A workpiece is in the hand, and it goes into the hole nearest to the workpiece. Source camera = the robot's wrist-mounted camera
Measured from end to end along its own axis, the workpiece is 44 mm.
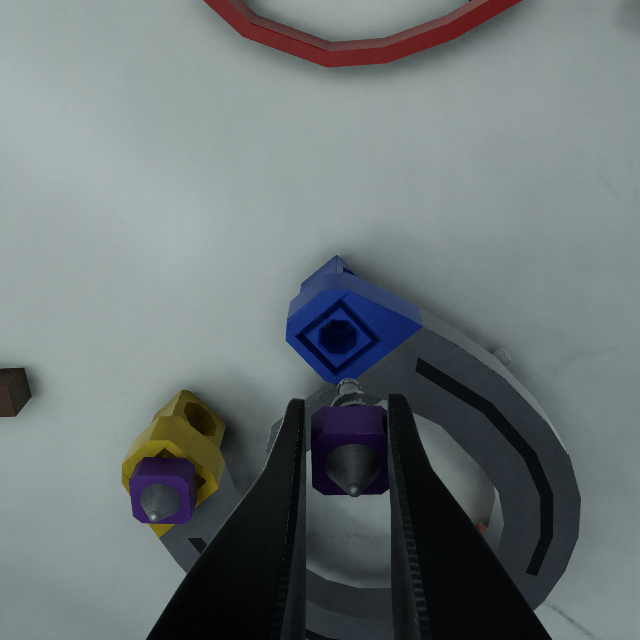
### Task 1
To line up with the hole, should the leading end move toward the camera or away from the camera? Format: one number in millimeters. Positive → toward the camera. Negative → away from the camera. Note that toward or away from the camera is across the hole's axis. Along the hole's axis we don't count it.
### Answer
2.4
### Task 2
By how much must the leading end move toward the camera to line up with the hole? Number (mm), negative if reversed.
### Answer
2.4
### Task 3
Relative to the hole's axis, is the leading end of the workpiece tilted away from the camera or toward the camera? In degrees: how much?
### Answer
7 deg toward
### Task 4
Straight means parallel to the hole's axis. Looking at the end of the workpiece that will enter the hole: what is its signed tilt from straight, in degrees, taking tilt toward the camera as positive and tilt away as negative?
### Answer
7°
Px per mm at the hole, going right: 3.1
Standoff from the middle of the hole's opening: 26.1 mm
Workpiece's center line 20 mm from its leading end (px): (351,428)
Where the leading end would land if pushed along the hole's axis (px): (347,345)
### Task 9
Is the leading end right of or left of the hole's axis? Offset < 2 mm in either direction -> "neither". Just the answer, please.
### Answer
Right
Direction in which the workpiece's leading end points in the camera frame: [0.00, -0.52, 0.85]
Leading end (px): (348,384)
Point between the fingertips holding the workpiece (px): (352,440)
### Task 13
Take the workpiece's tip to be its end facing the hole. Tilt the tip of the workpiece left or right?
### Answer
Right
